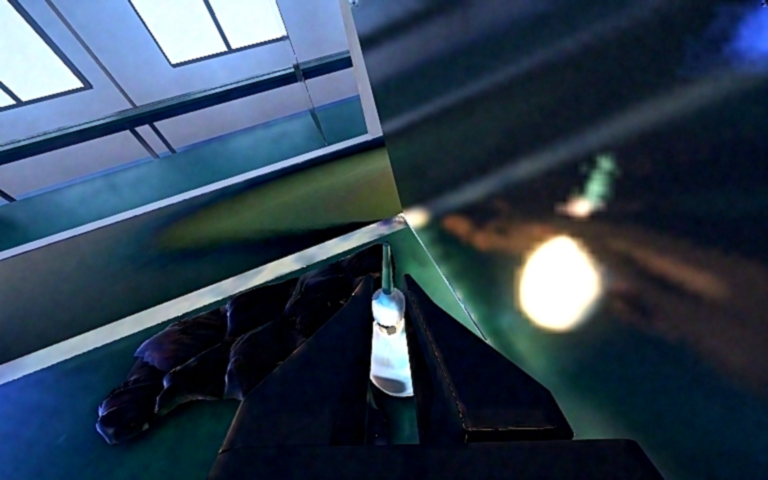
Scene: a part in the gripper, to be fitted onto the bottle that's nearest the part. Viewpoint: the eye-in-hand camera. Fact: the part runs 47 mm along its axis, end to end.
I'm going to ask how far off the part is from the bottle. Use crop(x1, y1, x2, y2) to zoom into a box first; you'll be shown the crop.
crop(330, 250, 430, 350)
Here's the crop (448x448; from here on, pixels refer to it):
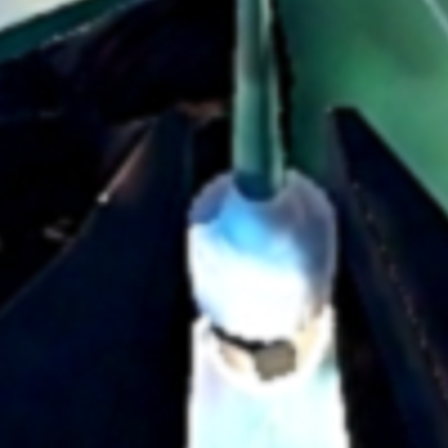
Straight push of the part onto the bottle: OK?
Not yet. Tilt the part's upper end 8 degrees left and 3 degrees away from the camera, pivoting on its bottom. Shift the part 0.17 cm left. Then slide it straight on.
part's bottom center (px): [263, 274]
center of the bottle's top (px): [256, 300]
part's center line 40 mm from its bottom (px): [253, 32]
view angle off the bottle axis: 30 degrees
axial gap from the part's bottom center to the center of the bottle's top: 0.56 cm
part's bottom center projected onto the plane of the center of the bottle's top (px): [271, 299]
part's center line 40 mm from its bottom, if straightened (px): [182, 33]
